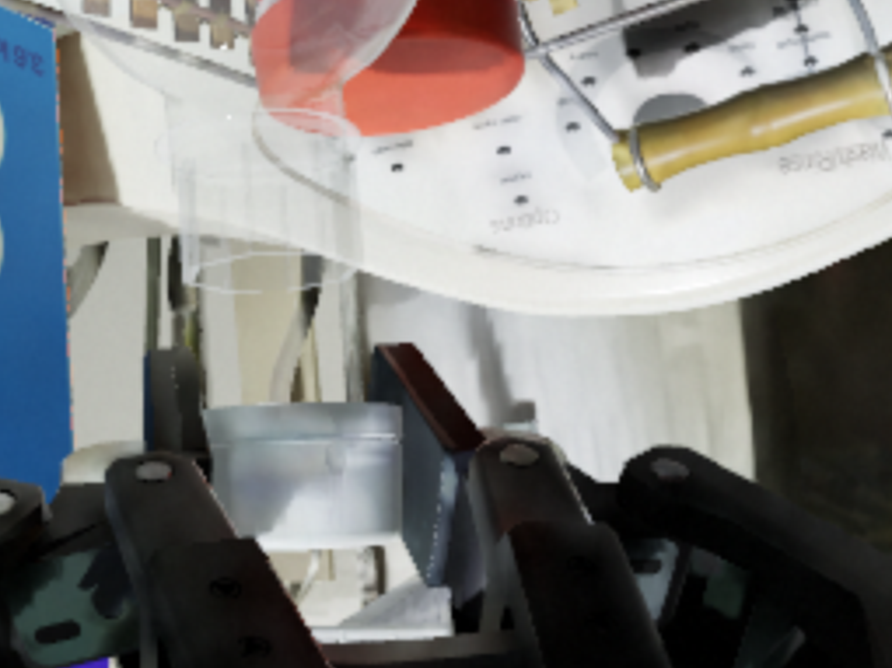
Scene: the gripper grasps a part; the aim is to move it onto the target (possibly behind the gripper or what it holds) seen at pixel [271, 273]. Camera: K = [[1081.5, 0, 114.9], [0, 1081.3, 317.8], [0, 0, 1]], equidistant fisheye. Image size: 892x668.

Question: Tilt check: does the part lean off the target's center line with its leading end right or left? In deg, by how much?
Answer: right, 2°

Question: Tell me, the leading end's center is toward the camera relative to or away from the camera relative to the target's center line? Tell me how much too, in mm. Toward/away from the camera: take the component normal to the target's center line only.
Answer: Hard to tell from this view: probably between 1.0 mm away and 11.0 mm away. I'd look again from closer, or from another side.

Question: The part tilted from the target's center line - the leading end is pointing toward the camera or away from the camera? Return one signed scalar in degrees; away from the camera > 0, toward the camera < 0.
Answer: -1

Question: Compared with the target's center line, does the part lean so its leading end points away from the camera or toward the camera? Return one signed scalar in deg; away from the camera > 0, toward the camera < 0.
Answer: -1

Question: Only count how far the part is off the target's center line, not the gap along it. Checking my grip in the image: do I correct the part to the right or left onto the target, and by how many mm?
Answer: Left, 2.3 mm

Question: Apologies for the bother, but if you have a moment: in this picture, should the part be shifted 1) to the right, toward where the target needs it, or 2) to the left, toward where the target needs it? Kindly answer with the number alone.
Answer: 2

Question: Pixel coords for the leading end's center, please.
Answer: [295, 411]

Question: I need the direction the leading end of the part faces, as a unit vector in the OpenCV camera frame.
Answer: [-0.01, -0.99, 0.17]

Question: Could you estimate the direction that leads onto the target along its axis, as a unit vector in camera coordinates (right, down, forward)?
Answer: [-0.03, -0.98, 0.19]

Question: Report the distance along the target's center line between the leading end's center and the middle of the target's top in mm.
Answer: 19.1 mm

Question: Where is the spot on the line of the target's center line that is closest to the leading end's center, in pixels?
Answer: [279, 407]

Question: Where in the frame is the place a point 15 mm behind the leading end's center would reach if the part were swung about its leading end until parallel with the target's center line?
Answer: [300, 514]

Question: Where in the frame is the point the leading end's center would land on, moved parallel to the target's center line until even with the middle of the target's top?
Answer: [287, 282]
